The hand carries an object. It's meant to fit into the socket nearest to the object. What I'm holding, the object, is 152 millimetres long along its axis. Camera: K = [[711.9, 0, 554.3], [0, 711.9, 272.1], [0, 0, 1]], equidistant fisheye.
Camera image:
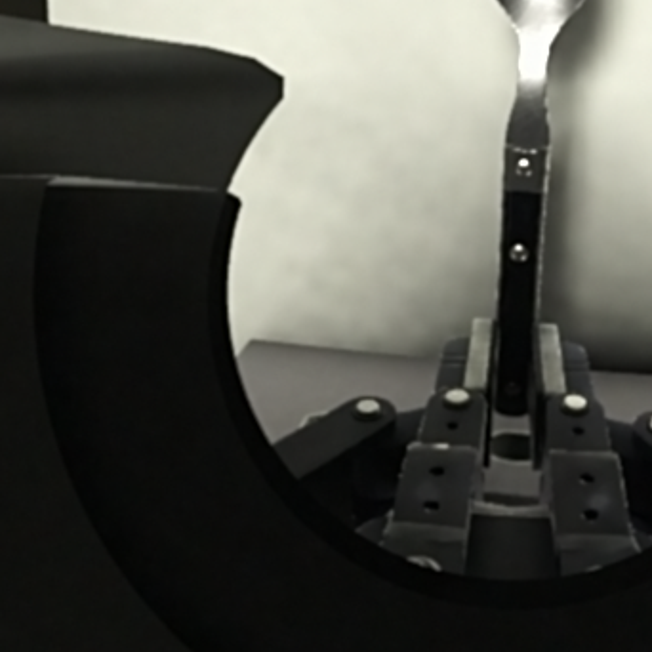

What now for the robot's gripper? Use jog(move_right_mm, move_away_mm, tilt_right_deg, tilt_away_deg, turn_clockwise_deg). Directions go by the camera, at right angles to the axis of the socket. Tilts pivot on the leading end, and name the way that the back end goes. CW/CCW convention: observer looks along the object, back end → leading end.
jog(1.8, -2.2, 0, 0, 0)
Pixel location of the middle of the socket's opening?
(516, 446)
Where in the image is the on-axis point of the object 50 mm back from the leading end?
(520, 254)
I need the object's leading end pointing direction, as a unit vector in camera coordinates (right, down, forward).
[-0.07, 0.91, 0.40]
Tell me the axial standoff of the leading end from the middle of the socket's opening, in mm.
9.5 mm
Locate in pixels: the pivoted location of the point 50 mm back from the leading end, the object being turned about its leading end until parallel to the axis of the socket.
(519, 254)
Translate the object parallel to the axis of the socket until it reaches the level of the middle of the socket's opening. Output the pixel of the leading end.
(510, 441)
